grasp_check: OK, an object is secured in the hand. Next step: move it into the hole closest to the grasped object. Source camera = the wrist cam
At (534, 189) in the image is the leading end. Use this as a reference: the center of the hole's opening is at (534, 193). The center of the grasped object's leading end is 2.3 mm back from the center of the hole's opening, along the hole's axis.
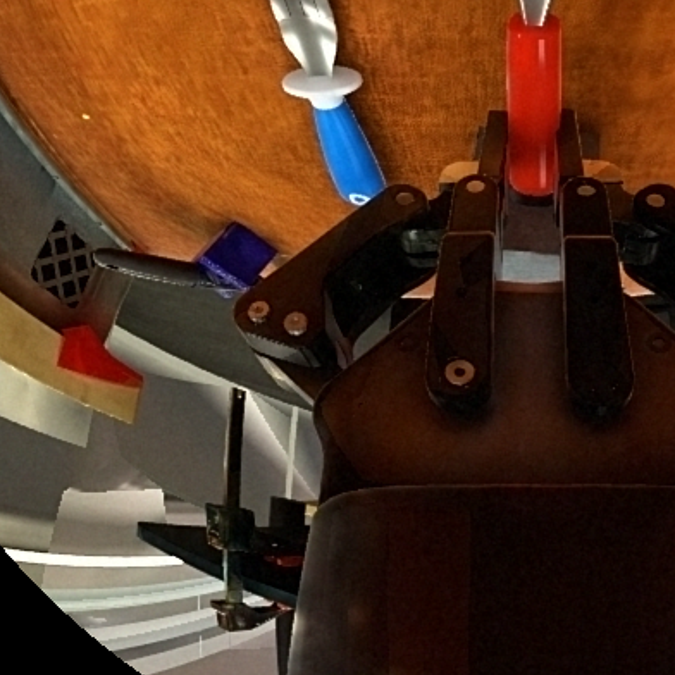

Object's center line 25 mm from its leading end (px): (534, 150)

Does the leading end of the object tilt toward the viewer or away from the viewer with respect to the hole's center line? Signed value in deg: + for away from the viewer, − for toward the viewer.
-2

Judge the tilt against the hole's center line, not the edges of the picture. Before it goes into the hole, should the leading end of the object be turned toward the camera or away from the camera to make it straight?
away

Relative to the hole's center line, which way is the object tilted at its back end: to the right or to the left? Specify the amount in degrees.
1 deg right
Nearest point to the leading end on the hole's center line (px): (534, 190)
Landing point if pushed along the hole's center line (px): (534, 192)

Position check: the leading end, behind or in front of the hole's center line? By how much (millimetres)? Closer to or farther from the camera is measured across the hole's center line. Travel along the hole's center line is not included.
0.2 mm behind
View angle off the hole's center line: 30 deg
